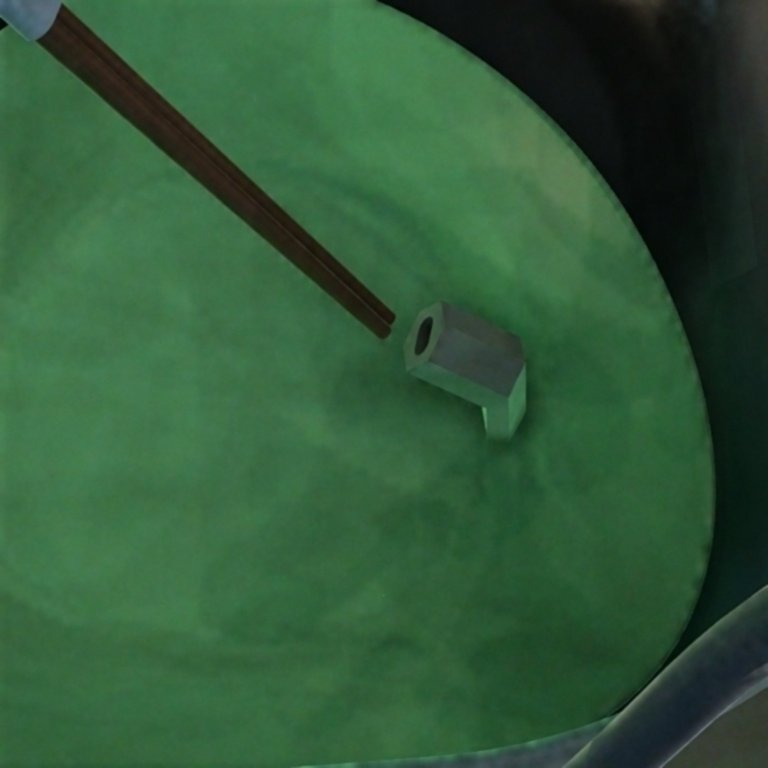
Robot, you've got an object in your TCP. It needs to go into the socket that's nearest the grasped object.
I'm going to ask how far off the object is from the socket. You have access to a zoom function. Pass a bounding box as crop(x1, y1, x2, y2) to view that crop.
crop(270, 200, 480, 410)
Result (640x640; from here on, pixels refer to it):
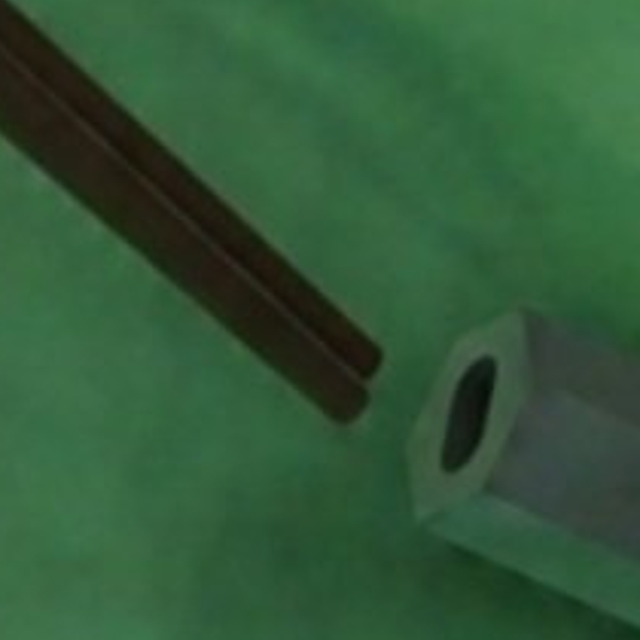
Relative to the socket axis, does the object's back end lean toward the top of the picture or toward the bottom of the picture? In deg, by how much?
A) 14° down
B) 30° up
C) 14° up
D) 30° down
C
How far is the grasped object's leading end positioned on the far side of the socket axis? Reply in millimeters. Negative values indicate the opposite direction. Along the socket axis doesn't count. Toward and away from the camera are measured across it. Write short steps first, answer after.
Leading end at (359, 387), socket at (468, 414)
Gap along the axis ≈ 7.8 mm
Pushed straight in, it lands at (443, 425)
Its miss has a component of 18.2 px further from the camera
Scale that way ≈ 5.36 px/mm
Offset = 18.2 / 5.36 = 3.4 mm
Answer: 3.4
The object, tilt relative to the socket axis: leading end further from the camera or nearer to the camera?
Further
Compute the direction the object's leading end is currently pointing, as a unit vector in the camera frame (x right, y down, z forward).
[0.60, 0.53, 0.60]
